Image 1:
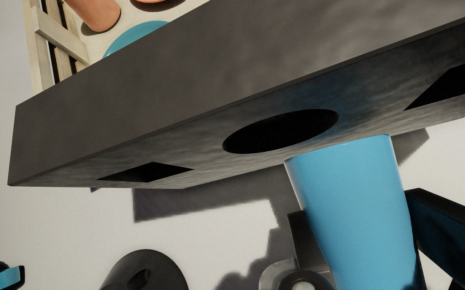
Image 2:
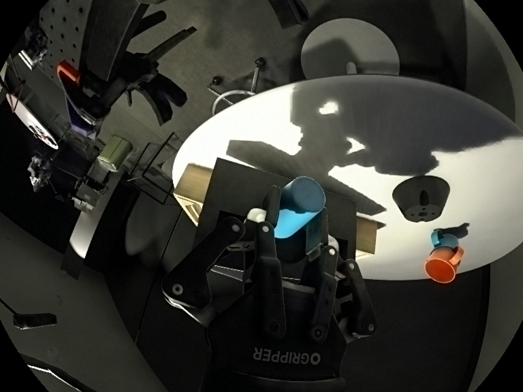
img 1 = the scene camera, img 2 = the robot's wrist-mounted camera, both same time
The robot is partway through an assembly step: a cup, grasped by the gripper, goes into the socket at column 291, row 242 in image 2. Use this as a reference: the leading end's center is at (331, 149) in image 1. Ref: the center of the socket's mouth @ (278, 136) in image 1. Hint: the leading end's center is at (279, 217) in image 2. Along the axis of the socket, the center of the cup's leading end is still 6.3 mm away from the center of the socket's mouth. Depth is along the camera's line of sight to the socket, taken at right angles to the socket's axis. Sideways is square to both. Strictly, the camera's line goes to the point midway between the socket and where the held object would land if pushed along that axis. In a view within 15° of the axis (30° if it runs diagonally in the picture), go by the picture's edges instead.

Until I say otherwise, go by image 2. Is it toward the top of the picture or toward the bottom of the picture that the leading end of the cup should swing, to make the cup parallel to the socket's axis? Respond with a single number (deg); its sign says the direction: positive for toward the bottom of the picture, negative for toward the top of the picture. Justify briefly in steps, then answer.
Leading end at (279, 217)
50 mm back along its center line: (306, 195)
If it were straight, that would be at (306, 201)
The difference has a component of 5.5 px toward the top of the picture
At about 1.34 px/mm, that's 5.5 / 1.34 = 4.1 mm
Its tail end leans asin(4.1 / 50) = 5° that way, so its leading end points toward the bottom of the picture
So: -5
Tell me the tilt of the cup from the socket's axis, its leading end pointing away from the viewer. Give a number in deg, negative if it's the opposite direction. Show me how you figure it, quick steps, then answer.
Leading end at (279, 217)
50 mm back along its center line: (306, 195)
If it were straight, that would be at (306, 201)
The difference has a component of 3.3 px away from the viewer
At about 1.09 px/mm, that's 3.3 / 1.09 = 3.0 mm
Its tail end leans asin(3.0 / 50) = 3° that way, so its leading end points toward the viewer
So: -3
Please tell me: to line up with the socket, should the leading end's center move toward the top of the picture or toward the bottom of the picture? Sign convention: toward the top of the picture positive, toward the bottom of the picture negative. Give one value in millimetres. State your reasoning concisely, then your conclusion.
Leading end at (279, 217), socket at (291, 242)
Gap along the axis ≈ 6.3 mm
Pushed straight in, it lands at (277, 219)
Its miss has a component of 27.0 px toward the top of the picture
Scale that way ≈ 1.01 px/mm
Offset = 27.0 / 1.01 = 26.7 mm
So: -26.7
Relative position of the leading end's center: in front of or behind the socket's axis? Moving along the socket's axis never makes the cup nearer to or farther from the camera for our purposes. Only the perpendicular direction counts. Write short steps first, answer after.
Image 2: leading end at (279, 217), socket at (291, 242)
Image 1: leading end at (331, 149), socket at (278, 136)
Let g be the gap along the axis, d the offset away from image 2's camera, and s the offset downward in image 2
s ≈ -26.6 mm
In image 2 it looks -4.4 mm out along the axis: 0.46 g + 0.88 d + 0.13 s = -4.4
In image 1 it looks 11.0 mm out along the axis: 0.96 g + 0.17 d - 0.22 s = 11.0
Solving: g = 6.1 mm, d = -4.3 mm
So: In front
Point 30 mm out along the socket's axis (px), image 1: (301, 221)
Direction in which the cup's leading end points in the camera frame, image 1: [-0.22, -0.96, 0.19]
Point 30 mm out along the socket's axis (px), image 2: (306, 238)
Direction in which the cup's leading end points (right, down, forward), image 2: [-0.33, 0.42, 0.85]
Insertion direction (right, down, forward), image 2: [-0.31, 0.33, 0.89]
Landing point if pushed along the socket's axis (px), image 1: (326, 135)
